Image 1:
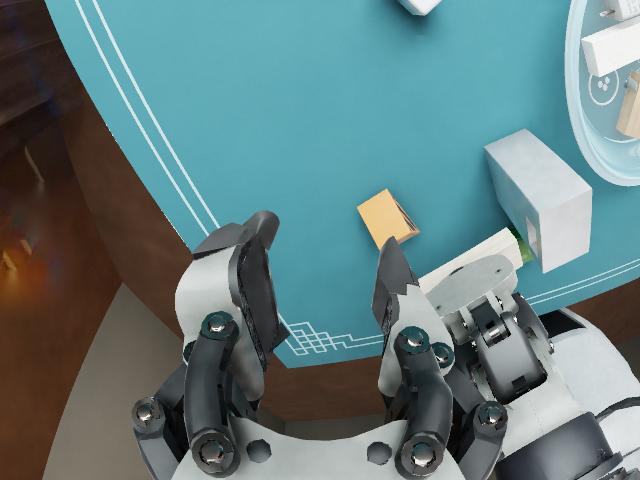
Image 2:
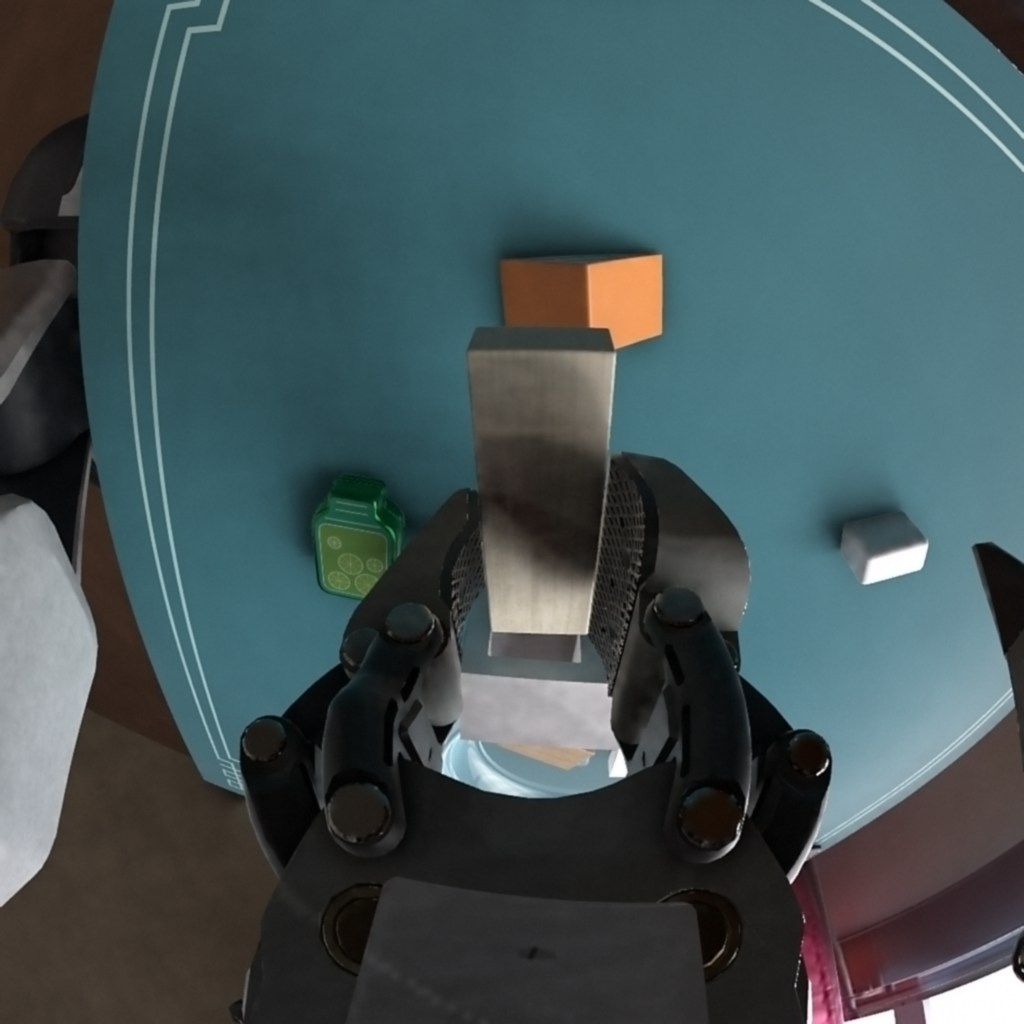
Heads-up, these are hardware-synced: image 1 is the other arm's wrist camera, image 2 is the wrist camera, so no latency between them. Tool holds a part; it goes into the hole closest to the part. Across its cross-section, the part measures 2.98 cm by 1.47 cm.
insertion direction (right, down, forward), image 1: [0.85, -0.38, -0.36]
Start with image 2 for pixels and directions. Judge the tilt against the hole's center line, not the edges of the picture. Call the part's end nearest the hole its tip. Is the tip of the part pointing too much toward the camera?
No
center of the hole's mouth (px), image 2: (535, 641)
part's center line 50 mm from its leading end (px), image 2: (541, 490)
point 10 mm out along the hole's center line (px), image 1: (520, 242)
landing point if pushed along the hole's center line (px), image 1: (533, 238)
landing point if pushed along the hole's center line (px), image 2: (535, 645)
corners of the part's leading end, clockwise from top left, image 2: (495, 596), (586, 599), (587, 635), (490, 632)
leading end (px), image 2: (539, 615)
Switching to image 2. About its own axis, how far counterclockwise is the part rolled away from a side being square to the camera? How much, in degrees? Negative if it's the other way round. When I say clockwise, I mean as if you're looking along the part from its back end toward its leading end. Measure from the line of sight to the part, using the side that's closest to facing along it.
-1
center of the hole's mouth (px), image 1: (532, 237)
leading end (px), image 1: (515, 246)
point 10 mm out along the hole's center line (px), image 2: (538, 621)
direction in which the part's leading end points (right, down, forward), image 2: [0.03, 0.76, 0.64]
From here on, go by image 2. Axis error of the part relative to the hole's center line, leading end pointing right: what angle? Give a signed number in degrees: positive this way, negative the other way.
4
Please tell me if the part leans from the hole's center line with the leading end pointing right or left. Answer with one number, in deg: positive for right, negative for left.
4
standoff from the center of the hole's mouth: 14.6 mm
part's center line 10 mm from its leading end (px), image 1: (504, 253)
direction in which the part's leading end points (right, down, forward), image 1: [0.81, -0.50, -0.32]
